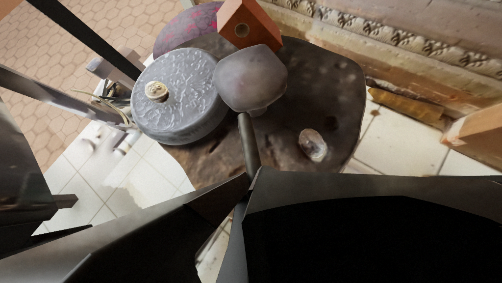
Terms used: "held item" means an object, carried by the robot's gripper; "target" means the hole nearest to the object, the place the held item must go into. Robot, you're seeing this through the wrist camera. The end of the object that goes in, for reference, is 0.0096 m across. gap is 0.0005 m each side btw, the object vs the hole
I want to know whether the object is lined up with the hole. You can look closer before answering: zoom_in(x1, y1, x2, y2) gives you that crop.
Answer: zoom_in(130, 10, 320, 200)
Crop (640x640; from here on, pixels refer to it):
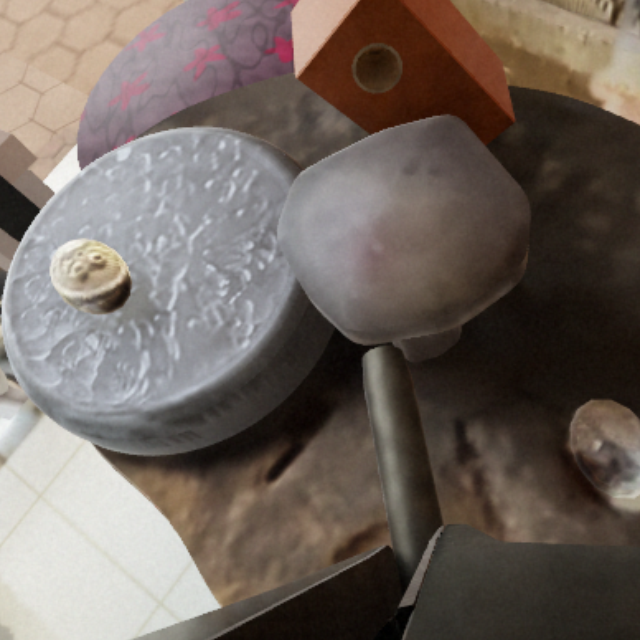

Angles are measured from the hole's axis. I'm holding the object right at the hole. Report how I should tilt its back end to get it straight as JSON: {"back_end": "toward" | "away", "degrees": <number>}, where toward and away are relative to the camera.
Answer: {"back_end": "away", "degrees": 3}

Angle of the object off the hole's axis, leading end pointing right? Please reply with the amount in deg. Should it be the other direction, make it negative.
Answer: -5

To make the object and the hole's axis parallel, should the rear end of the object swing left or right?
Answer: Left
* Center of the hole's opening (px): (377, 69)
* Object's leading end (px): (382, 357)
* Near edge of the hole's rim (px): (375, 46)
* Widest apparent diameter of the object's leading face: 43 px
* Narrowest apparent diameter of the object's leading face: 22 px
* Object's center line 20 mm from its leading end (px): (400, 449)
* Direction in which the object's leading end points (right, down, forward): [-0.19, -0.92, 0.34]
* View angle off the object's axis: 60°
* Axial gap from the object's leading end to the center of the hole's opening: 76.7 mm
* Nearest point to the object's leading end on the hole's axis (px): (413, 352)
